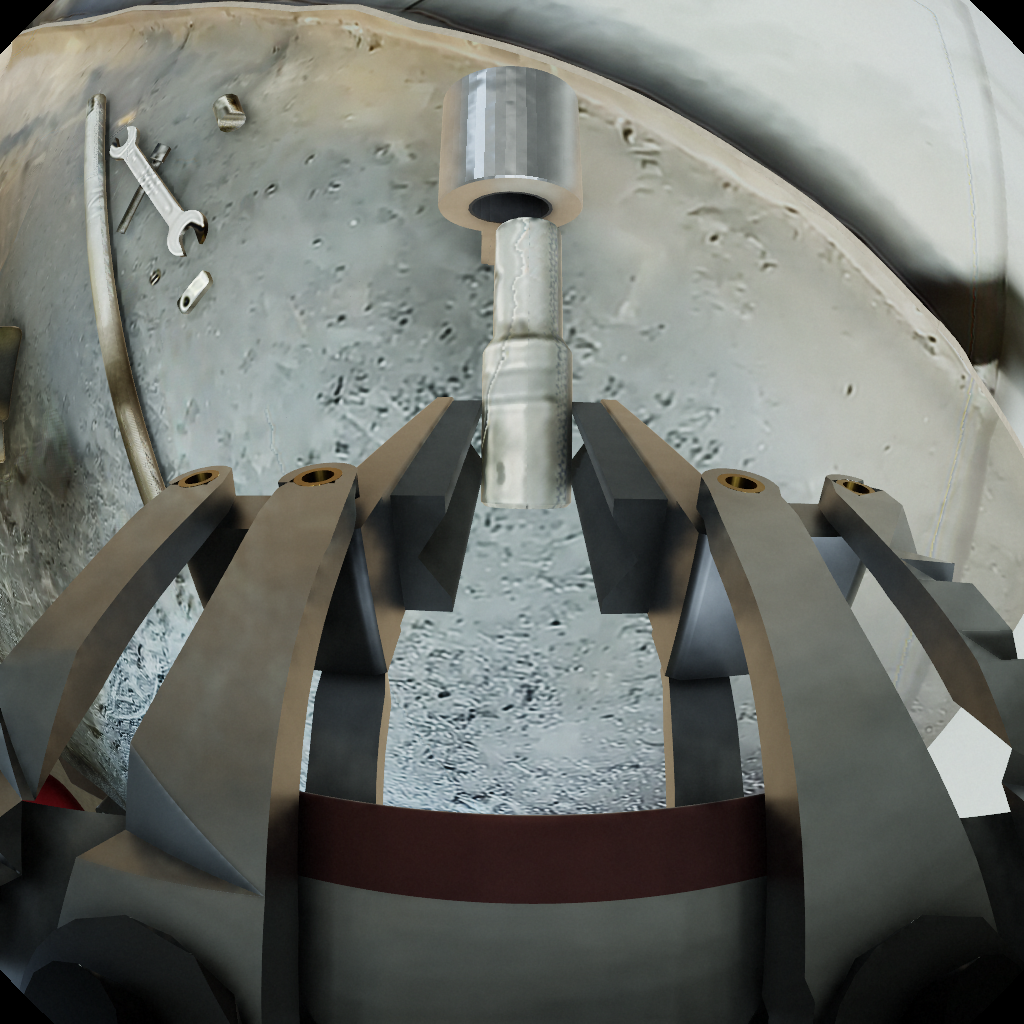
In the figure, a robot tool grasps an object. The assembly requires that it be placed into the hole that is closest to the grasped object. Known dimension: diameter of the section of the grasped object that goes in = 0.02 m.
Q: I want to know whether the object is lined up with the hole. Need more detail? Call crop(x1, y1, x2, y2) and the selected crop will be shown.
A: crop(310, 170, 700, 560)
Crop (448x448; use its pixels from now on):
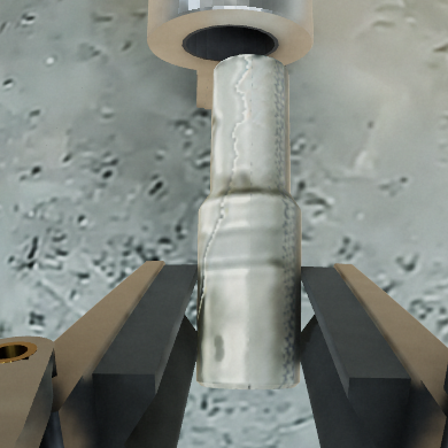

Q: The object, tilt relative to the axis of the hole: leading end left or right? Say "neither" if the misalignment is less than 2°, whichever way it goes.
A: neither

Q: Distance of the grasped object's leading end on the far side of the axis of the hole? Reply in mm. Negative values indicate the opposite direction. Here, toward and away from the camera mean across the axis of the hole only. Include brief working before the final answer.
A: Leading end at [250, 71], hole at [230, 44]
Gap along the axis ≈ 6.0 mm
Pushed straight in, it lands at [250, 49]
Its miss has a component of 4.7 px to the far side
Scale that way ≈ 1.61 px/mm
Offset = 4.7 / 1.61 = 2.9 mm
Answer: 2.9

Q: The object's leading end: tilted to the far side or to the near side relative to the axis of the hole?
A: far side

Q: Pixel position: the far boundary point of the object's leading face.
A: [250, 87]

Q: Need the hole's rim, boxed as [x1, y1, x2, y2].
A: [186, 26, 274, 60]

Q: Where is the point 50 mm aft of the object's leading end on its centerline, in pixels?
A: [249, 272]

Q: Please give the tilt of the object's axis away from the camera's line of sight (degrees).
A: 61°

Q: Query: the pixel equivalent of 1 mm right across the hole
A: 4.3

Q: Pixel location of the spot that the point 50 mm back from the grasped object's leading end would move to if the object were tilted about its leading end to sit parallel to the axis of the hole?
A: [251, 274]
